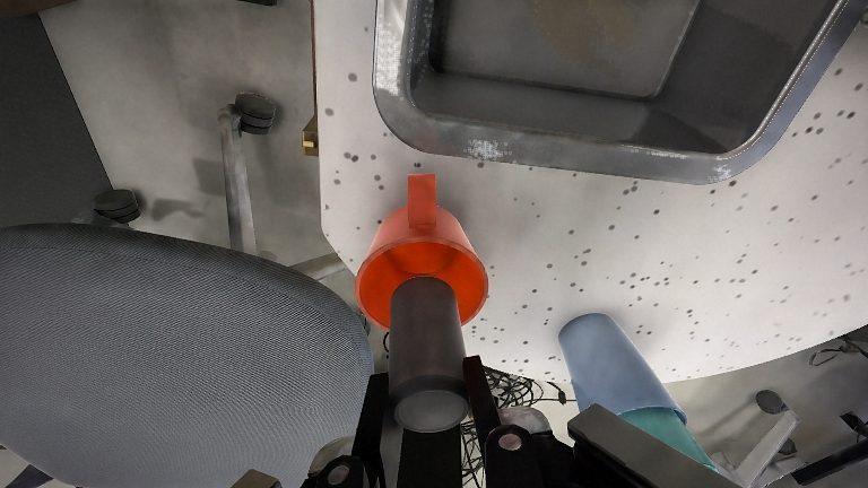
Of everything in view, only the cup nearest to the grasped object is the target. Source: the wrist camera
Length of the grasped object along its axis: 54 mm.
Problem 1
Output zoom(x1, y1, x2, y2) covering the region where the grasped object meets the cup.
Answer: zoom(300, 190, 560, 450)
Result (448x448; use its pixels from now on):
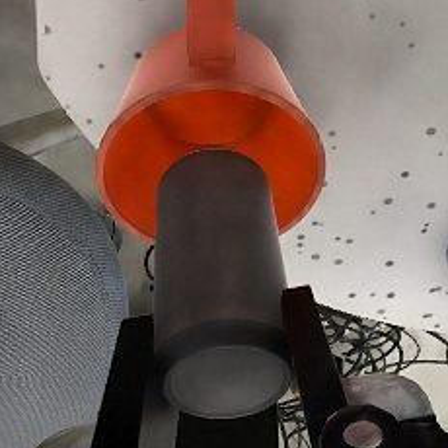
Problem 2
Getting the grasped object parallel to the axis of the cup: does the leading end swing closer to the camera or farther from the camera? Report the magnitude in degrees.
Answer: 1° closer
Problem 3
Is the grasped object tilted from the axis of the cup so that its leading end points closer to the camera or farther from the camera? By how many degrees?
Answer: 1° farther
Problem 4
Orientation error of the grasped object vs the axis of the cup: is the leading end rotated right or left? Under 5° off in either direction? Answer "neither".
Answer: neither
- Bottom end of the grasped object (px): (213, 183)
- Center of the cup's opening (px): (211, 178)
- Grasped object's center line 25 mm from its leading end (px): (218, 260)
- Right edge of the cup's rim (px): (317, 173)
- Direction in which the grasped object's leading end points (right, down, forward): [-0.07, -0.56, 0.83]
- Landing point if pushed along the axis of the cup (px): (212, 178)
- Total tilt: 1°
